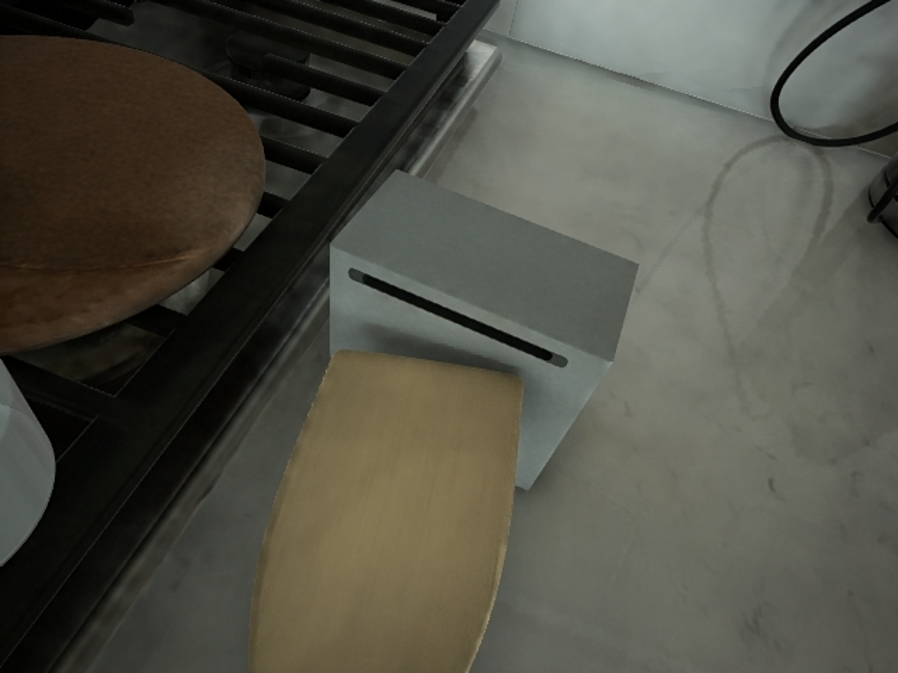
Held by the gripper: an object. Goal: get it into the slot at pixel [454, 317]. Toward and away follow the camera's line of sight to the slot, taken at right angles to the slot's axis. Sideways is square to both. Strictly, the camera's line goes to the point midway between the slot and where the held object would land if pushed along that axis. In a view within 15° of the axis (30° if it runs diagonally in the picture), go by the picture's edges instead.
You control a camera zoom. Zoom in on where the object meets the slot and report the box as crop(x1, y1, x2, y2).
crop(160, 153, 680, 673)
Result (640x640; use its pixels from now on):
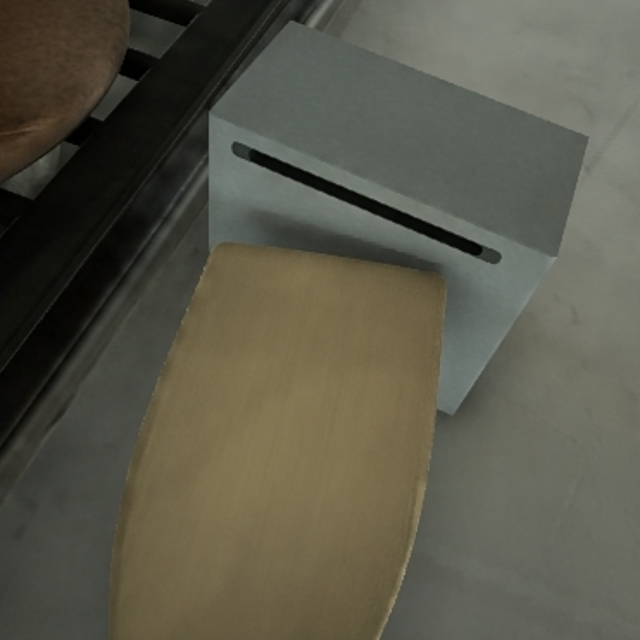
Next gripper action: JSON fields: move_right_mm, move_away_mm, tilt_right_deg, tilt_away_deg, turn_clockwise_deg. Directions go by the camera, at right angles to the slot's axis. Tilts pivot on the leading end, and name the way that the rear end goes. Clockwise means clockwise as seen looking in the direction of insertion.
{"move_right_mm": 0.5, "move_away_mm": -15.6, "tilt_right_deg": -13, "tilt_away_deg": -3, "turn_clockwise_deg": 9}
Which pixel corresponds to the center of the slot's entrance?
(362, 202)
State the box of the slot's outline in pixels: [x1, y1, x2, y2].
[248, 147, 484, 257]
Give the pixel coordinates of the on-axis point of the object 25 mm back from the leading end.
(308, 345)
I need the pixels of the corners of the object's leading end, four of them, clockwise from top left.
(224, 237), (438, 268), (437, 275), (226, 243)
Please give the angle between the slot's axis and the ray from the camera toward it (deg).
49
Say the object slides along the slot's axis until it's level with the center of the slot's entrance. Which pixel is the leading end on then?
(341, 235)
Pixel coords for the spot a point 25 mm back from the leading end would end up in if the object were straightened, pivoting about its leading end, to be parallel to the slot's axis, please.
(286, 333)
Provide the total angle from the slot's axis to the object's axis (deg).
14
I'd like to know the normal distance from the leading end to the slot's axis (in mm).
15.6
